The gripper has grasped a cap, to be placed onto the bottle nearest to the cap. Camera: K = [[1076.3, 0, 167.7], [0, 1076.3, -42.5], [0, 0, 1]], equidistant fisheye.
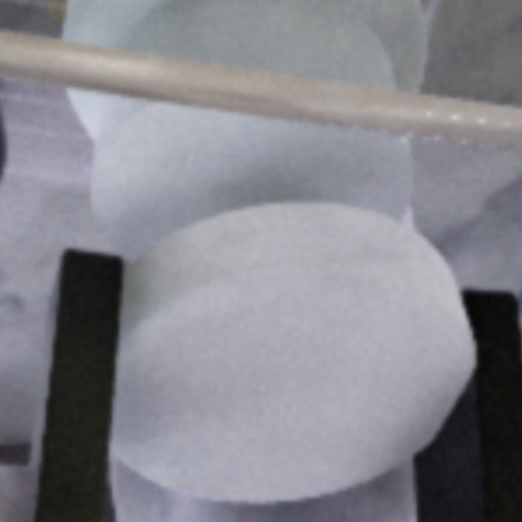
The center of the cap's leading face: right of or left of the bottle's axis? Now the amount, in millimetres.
right, 1.8 mm
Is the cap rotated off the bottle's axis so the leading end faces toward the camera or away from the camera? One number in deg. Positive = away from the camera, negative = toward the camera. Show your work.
If it were straight, the cap would be seen about 54° from end-on
It's seen about 50° from end-on
Its back end leans 54 - 50 = 4° toward the camera, so its leading end points away from the camera
Final answer: 4
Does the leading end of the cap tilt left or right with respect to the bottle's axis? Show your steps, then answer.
Leading end at [277, 335]
10 mm back along its center line: [286, 397]
If it were straight, that would be at [282, 401]
The difference has a component of 4.8 px right
At about 8.35 px/mm, that's 4.8 / 8.35 = 0.6 mm
Its back end leans asin(0.6 / 10) = 3° that way, so its leading end points left
Final answer: left
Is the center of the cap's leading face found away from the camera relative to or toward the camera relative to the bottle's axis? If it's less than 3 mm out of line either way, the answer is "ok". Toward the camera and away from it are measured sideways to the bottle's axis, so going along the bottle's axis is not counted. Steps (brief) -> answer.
Leading end at [277, 335], bottle at [252, 199]
Gap along the axis ≈ 11.7 mm
Pushed straight on, it lands at [271, 266]
Its miss has a component of 68.4 px away from the camera
Scale that way ≈ 5.05 px/mm
Offset = 68.4 / 5.05 = 13.5 mm
Final answer: away
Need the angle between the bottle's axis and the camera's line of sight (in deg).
47°
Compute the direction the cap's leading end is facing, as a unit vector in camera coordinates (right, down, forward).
[-0.04, -0.48, 0.88]
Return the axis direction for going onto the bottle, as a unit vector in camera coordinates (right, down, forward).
[0.01, -0.56, 0.83]
